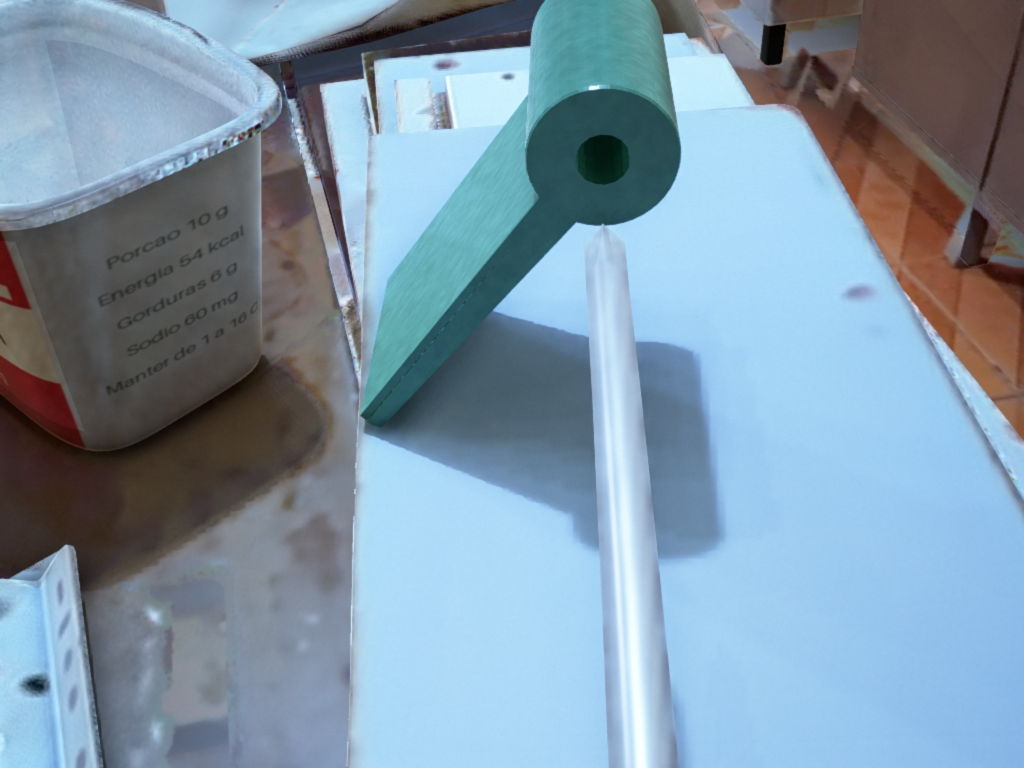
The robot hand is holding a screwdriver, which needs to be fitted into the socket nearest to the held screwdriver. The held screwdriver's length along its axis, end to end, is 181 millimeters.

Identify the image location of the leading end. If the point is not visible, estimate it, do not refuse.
(603, 226)
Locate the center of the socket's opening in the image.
(602, 160)
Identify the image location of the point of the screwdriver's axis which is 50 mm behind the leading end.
(622, 502)
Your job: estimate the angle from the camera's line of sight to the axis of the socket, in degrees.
29°
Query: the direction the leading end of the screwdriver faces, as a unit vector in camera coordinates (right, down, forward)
[0.03, -0.60, 0.80]
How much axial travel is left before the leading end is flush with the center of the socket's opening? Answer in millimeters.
22.6 mm
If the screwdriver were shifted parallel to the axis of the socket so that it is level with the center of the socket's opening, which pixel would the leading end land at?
(598, 139)
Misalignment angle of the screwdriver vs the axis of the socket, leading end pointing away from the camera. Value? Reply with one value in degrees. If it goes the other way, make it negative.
2
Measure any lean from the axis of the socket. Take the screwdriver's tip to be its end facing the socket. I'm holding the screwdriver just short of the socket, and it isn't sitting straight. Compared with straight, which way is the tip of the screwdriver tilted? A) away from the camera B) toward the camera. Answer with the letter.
A
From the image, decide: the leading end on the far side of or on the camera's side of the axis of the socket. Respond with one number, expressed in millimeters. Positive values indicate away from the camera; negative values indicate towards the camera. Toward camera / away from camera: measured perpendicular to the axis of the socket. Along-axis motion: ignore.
-3.2
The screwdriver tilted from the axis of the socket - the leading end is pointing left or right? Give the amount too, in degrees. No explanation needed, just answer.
left, 1°
